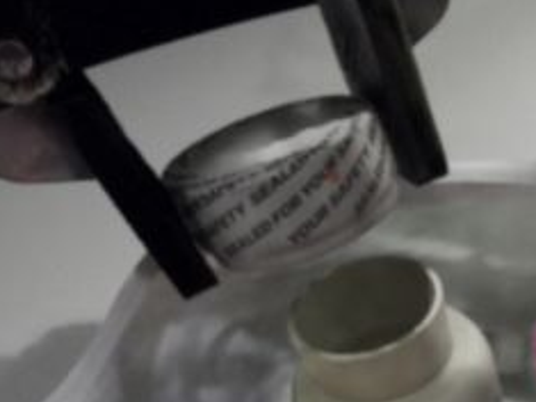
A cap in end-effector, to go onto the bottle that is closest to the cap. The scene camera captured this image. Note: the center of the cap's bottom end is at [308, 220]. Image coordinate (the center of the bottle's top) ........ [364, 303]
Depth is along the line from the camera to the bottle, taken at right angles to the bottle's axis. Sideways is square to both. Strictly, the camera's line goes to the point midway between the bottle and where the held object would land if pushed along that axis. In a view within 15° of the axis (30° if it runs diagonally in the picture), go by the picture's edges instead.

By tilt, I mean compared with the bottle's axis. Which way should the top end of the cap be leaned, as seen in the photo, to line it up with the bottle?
Right

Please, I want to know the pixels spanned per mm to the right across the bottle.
4.9

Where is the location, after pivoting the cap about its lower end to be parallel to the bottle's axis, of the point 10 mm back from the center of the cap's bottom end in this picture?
[289, 176]

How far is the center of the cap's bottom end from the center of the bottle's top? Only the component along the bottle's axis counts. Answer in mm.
19.3 mm

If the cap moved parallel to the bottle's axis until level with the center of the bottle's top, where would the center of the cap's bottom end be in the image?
[340, 295]

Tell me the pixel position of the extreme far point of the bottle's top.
[346, 261]

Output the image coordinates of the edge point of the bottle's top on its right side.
[438, 276]

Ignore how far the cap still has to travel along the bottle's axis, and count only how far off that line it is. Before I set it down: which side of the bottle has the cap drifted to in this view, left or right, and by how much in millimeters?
Left, 4.0 millimeters

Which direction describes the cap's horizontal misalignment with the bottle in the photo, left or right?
Left

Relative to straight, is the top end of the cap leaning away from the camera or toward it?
It leans 9 degrees away from the camera.

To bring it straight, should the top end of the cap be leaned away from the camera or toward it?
Lean it 9 degrees toward the camera.

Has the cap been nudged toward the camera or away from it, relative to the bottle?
Away from it

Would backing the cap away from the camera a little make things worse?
Yes
